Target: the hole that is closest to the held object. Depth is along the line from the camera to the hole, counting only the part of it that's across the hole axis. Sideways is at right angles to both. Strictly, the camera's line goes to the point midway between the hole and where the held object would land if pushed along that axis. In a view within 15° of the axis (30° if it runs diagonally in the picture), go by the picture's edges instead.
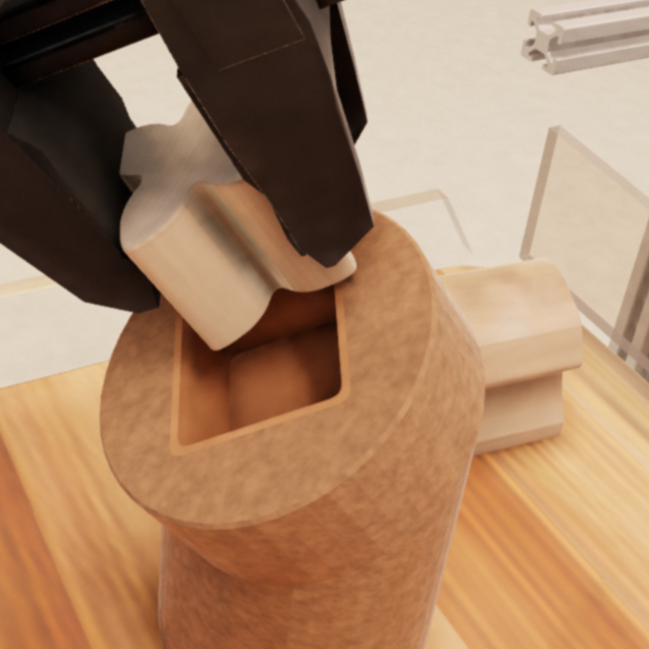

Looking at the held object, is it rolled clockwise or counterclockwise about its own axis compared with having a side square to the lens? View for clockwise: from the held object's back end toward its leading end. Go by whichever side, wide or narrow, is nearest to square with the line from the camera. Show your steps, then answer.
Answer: Across its leading end, its midline runs from (196, 299) to (338, 216)
Square to the camera, that would run from (200, 308) to (332, 208)
So it's rolled about 11° clockwise
Answer: clockwise
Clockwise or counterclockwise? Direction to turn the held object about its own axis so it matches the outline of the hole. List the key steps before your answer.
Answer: Across its leading end, its midline runs from (196, 299) to (338, 216)
Matched to the hole, that would run from (194, 284) to (342, 230)
So it's rolled about 14° counterclockwise
Answer: clockwise
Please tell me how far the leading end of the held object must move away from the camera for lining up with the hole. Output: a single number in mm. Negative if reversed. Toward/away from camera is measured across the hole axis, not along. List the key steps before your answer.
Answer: Leading end at (266, 258), hole at (256, 346)
Gap along the axis ≈ 1.7 mm
Pushed straight in, it lands at (271, 264)
Its miss has a component of 52.6 px away from the camera
Scale that way ≈ 4.77 px/mm
Offset = 52.6 / 4.77 = 11.0 mm
Answer: -11.0
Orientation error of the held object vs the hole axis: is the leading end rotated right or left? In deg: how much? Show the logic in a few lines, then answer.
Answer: Leading end at (266, 258)
20 mm back along its center line: (201, 172)
If it were straight, that would be at (198, 173)
The difference has a component of 2.6 px right
At about 7.29 px/mm, that's 2.6 / 7.29 = 0.4 mm
Its back end leans asin(0.4 / 20) = 1° that way, so its leading end points left
Answer: left, 1 deg
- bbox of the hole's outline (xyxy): [177, 250, 346, 449]
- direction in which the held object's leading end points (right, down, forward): [0.46, 0.62, 0.63]
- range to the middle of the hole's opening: 15.9 cm
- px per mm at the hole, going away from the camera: 5.0
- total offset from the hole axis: 14.5 mm
